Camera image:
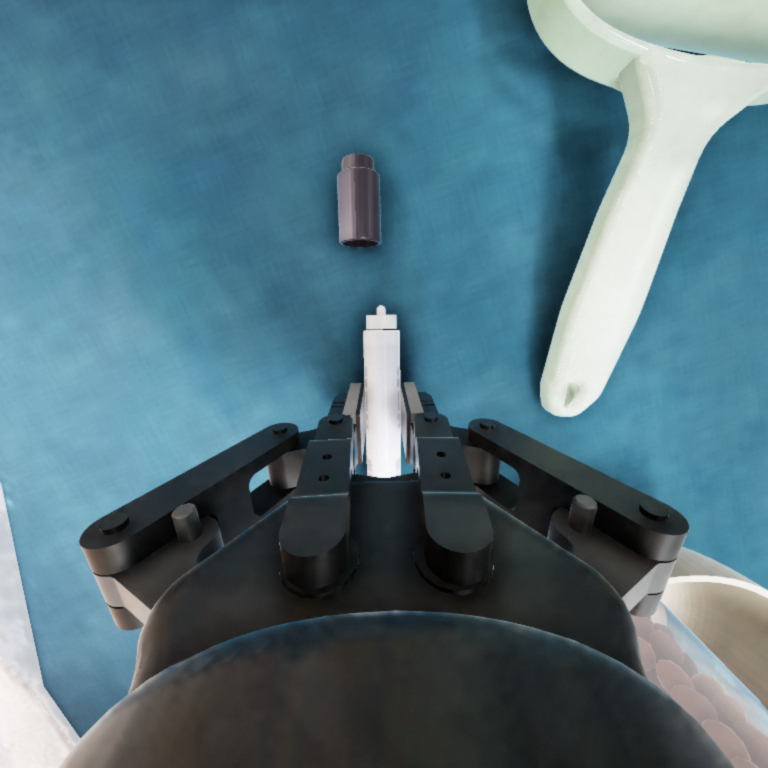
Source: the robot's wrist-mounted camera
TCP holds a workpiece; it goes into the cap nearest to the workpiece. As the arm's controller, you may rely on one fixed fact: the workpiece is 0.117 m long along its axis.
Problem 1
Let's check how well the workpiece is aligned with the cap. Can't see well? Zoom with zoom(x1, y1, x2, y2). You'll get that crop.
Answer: zoom(240, 200, 460, 420)
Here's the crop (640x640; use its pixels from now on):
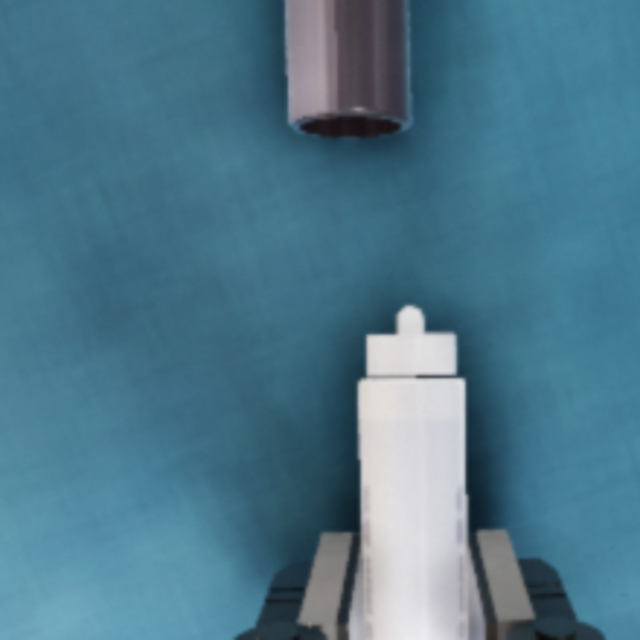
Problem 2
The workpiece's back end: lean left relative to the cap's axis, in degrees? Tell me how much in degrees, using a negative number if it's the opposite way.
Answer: 0.1
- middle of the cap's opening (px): (350, 127)
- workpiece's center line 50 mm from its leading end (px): (416, 617)
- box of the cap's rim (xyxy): [299, 116, 402, 137]
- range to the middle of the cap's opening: 15.4 cm
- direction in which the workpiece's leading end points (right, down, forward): [-0.02, -0.98, -0.17]
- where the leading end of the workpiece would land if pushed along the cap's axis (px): (406, 128)
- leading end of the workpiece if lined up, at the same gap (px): (356, 307)
